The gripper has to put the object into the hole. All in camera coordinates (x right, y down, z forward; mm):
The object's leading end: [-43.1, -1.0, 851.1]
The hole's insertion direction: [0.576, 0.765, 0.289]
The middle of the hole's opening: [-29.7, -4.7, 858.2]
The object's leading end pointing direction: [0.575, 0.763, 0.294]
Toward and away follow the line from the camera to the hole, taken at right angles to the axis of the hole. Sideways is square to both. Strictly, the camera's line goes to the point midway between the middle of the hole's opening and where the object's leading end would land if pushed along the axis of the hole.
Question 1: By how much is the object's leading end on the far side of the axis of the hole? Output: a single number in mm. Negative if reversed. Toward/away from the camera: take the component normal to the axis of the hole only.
-5

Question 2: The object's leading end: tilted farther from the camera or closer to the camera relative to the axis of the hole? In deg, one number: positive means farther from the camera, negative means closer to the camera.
0

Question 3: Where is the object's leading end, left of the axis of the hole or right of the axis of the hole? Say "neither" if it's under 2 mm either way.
left
